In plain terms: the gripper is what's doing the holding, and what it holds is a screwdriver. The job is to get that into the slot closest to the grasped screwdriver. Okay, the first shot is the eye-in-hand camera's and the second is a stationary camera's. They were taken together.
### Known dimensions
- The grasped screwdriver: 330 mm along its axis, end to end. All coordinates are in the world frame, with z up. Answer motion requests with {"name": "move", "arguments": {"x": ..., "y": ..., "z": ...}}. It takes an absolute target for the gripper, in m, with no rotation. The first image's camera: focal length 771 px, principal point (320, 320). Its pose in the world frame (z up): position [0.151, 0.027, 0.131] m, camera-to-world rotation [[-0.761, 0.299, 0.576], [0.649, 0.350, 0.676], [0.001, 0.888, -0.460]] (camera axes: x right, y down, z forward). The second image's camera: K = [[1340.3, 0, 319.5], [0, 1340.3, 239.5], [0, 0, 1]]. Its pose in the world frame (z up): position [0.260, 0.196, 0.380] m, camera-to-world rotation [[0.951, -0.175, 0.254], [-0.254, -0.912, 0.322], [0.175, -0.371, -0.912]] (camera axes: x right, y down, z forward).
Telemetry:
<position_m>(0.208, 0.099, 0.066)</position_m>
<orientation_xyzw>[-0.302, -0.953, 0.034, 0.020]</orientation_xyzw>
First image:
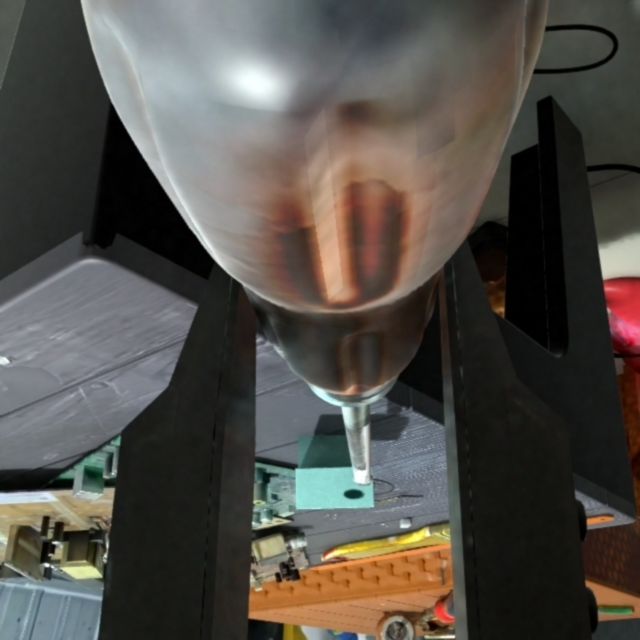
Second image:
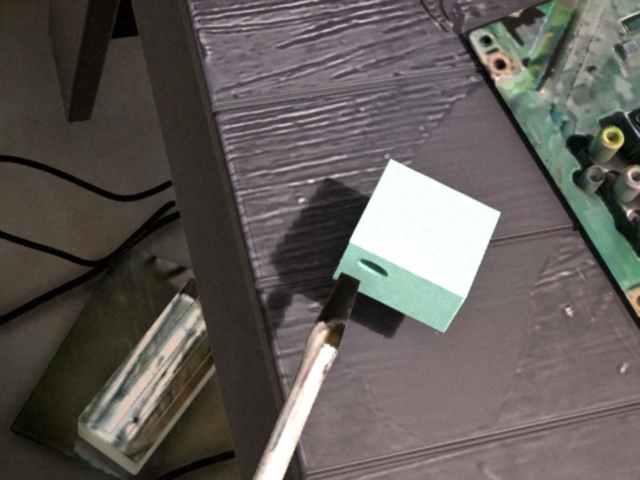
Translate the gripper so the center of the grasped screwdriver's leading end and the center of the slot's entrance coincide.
{"name": "move", "arguments": {"x": 0.214, "y": 0.099, "z": 0.069}}
